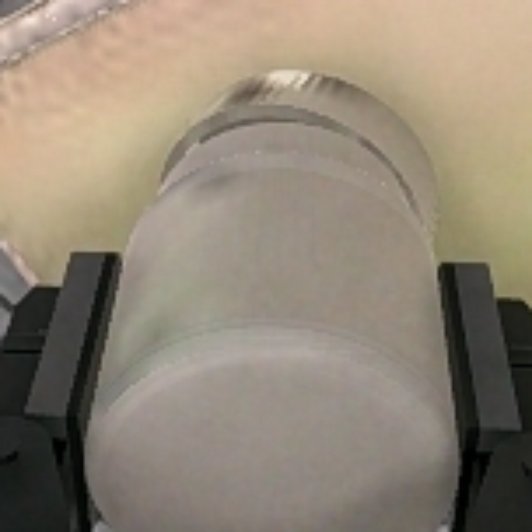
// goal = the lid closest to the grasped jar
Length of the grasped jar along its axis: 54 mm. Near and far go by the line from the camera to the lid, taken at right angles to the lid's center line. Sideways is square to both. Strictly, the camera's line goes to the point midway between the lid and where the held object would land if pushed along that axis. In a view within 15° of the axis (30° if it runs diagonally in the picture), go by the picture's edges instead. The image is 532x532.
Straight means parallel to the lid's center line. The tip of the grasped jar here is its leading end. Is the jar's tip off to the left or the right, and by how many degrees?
The left, 15.2°

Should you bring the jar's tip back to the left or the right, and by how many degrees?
The right, 15.2°

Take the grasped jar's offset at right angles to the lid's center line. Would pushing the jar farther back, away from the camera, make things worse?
No

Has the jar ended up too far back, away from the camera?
No

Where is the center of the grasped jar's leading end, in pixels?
[281, 235]

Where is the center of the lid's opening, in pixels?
[288, 230]

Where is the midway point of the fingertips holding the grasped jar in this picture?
[277, 323]

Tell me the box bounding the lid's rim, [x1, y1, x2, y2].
[170, 116, 412, 331]

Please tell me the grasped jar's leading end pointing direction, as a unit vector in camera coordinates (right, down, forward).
[0.03, -0.61, 0.79]

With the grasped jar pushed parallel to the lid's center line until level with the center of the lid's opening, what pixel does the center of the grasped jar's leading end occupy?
[295, 210]

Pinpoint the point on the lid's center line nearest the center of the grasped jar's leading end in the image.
[274, 255]

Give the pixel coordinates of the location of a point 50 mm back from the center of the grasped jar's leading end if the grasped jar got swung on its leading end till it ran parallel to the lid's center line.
[162, 447]

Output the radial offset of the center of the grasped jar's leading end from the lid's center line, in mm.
4.3 mm
